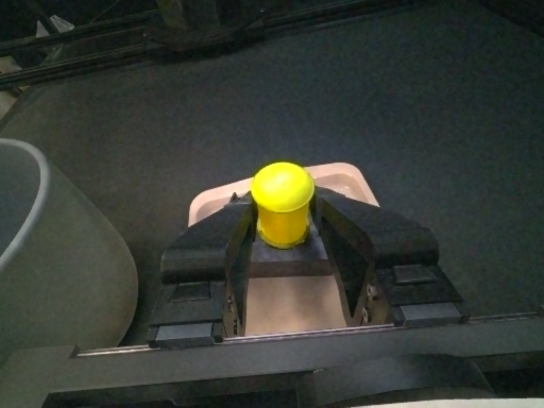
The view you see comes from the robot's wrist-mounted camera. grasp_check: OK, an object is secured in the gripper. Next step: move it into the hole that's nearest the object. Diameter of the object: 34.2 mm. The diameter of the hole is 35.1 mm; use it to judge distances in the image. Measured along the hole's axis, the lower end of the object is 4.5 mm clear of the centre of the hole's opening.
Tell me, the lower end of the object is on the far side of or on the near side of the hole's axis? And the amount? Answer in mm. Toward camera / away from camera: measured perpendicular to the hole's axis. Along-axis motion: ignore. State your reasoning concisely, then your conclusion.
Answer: Leading end at (283,224), hole at (284,225)
Gap along the axis ≈ 4.5 mm
Pushed straight in, it lands at (284,228)
Its miss has a component of 2.5 px to the near side
Scale that way ≈ 1.28 px/mm
Offset = 2.5 / 1.28 = 2.0 mm
So: Near side, 2.0 mm
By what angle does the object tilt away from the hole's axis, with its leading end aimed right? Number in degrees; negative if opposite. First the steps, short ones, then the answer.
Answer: Leading end at (283,224)
30 mm back along its center line: (282,198)
If it were straight, that would be at (278,197)
The difference has a component of 4.0 px right
At about 1.79 px/mm, that's 4.0 / 1.79 = 2.2 mm
Its back end leans asin(2.2 / 30) = 4° that way, so its leading end points left
So: -4
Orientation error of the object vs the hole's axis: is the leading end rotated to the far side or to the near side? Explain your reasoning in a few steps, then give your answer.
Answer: If it were straight, the object would be seen about 31° from end-on
It's seen about 30° from end-on
Its back end leans 31 - 30 = 1° to the near side, so its leading end points to the far side
So: Far side
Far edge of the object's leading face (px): (279,203)
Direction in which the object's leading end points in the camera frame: [0.05, 0.57, 0.82]
